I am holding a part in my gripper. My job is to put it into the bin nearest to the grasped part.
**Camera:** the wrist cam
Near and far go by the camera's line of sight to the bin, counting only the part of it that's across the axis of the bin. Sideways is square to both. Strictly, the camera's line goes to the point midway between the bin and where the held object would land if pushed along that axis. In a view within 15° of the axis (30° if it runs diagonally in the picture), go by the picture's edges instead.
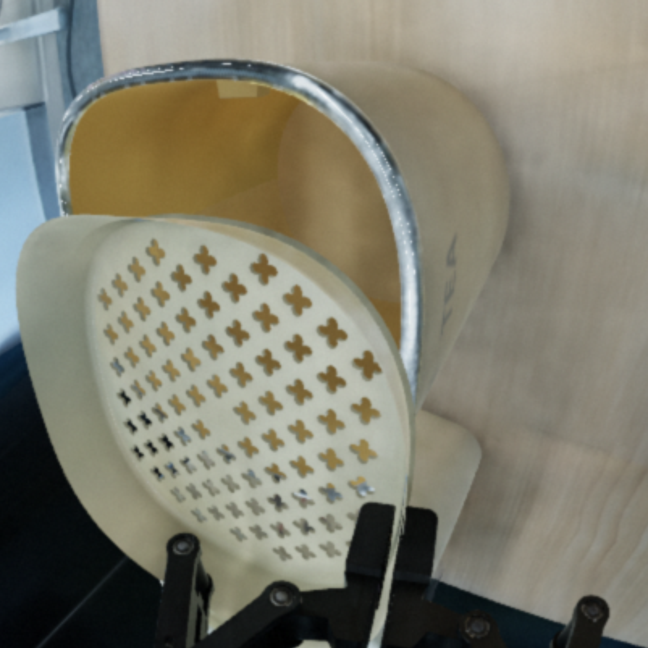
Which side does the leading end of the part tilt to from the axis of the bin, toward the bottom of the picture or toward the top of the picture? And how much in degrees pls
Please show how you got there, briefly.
Leading end at x=224, y=419
20 mm back along its center line: x=182, y=455
If it were straight, that would be at x=181, y=461
The difference has a component of 4.6 px toward the top of the picture
At about 3.55 px/mm, that's 4.6 / 3.55 = 1.3 mm
Its tail end leans asin(1.3 / 20) = 4° that way, so its leading end points toward the bottom of the picture
Answer: 4 degrees down
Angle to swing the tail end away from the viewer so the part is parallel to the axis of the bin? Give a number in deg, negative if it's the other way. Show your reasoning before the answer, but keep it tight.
Leading end at x=224, y=419
20 mm back along its center line: x=182, y=455
If it were straight, that would be at x=181, y=461
The difference has a component of 3.9 px toward the viewer
At about 1.44 px/mm, that's 3.9 / 1.44 = 2.7 mm
Its tail end leans asin(2.7 / 20) = 8° that way, so its leading end points away from the viewer
Answer: 8
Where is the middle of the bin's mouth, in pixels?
x=195, y=308
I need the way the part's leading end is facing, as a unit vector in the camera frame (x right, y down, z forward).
[0.43, -0.39, 0.81]
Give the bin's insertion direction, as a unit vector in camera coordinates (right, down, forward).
[0.48, -0.50, 0.72]
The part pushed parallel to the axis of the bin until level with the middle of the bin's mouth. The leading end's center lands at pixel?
x=250, y=395
